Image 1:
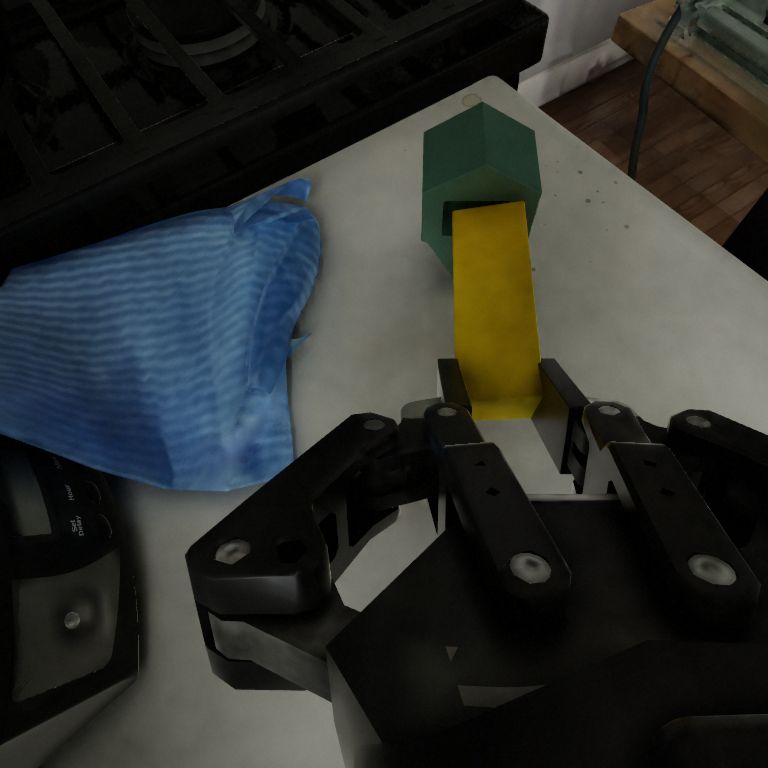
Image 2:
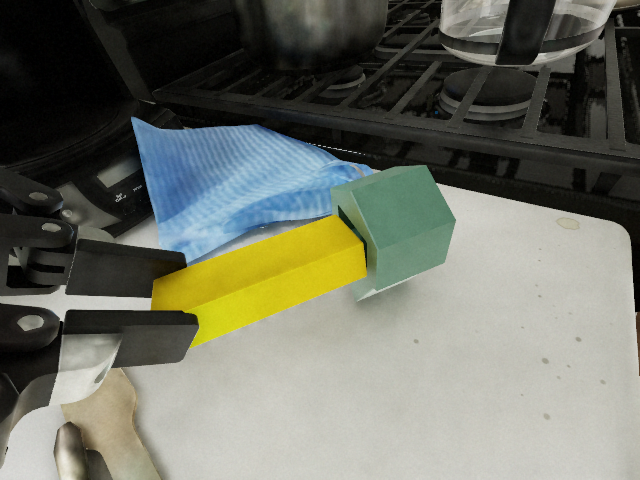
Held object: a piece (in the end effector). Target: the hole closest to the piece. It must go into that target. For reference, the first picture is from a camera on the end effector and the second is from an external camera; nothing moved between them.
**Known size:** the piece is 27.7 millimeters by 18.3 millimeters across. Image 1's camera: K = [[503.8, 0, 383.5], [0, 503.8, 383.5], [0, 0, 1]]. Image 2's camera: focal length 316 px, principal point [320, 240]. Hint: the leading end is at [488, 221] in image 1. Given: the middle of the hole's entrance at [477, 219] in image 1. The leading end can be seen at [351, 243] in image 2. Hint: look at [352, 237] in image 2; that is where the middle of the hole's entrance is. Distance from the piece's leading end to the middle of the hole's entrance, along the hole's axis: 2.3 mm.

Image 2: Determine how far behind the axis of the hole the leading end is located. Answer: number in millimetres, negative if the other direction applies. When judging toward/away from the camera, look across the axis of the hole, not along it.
-4

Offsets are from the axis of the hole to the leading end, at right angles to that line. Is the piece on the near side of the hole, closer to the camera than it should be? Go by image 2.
Yes

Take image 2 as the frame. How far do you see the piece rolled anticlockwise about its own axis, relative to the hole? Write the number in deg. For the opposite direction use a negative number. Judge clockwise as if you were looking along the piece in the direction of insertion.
11

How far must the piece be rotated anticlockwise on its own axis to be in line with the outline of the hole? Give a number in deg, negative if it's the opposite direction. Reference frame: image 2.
-11

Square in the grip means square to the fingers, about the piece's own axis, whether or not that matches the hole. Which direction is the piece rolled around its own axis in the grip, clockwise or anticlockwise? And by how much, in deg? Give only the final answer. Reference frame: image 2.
Anticlockwise, 11 degrees
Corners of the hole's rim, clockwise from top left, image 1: [443, 201], [517, 200], [509, 235], [441, 235]
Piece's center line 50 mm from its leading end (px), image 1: [495, 326]
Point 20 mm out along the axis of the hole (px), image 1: [479, 257]
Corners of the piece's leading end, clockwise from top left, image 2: [336, 213], [363, 242], [368, 276], [341, 244]
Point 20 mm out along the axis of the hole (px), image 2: [311, 252]
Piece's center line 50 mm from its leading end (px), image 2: [242, 285]
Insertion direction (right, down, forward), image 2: [0.92, -0.34, 0.20]
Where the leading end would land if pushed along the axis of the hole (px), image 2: [356, 241]
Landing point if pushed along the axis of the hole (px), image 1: [488, 217]
